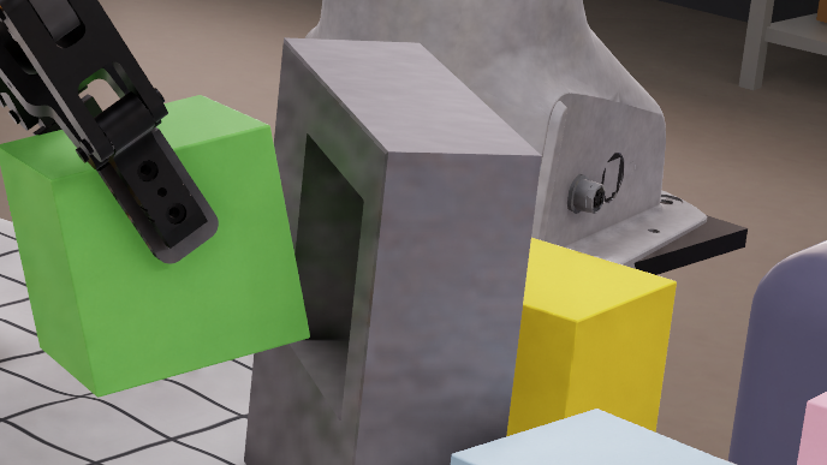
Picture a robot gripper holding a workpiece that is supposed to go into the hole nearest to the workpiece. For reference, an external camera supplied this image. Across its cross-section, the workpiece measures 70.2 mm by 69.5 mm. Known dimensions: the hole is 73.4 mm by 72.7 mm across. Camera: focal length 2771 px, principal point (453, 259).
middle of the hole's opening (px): (323, 273)
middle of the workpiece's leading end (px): (255, 212)
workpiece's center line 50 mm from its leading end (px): (106, 252)
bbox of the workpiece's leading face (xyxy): [201, 93, 311, 338]
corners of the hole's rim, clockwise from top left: (306, 132), (364, 200), (340, 421), (286, 339)
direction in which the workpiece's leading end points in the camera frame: [0.91, -0.25, 0.33]
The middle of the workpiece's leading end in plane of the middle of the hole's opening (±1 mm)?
no
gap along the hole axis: 20.8 mm
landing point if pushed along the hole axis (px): (317, 214)
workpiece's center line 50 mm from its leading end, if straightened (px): (100, 210)
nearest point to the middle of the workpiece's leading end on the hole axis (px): (260, 272)
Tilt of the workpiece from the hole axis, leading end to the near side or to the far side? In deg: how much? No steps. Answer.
far side, 3°
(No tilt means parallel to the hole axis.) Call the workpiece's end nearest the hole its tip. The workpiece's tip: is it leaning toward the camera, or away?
away
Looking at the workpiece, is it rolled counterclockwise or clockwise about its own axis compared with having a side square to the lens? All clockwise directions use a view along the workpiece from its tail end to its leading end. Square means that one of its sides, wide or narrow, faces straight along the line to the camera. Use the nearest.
clockwise
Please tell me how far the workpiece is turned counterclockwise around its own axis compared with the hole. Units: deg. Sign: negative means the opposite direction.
7
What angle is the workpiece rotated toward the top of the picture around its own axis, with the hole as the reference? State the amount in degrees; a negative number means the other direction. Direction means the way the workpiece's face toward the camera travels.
7
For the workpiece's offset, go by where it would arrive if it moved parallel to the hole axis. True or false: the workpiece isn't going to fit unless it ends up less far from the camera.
True
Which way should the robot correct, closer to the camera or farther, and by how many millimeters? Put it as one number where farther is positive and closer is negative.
-8.0 mm
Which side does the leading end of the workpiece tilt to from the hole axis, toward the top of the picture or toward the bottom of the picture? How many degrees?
up, 15°
